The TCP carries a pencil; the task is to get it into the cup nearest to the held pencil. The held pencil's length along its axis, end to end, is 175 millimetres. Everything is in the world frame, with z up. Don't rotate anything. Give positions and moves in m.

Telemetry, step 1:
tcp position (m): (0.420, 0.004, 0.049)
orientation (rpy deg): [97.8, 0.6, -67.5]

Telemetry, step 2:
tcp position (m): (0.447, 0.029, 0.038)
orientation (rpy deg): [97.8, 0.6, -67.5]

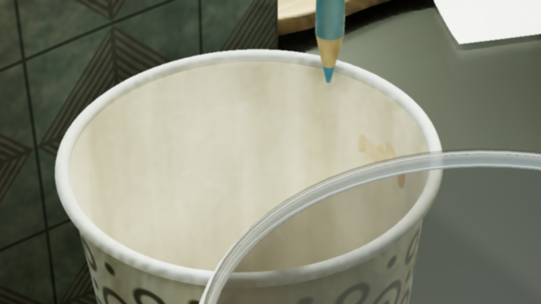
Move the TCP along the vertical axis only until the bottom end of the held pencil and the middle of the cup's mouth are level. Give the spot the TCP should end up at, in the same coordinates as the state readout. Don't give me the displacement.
(0.447, 0.029, 0.037)

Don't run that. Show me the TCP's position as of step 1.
(0.420, 0.004, 0.049)
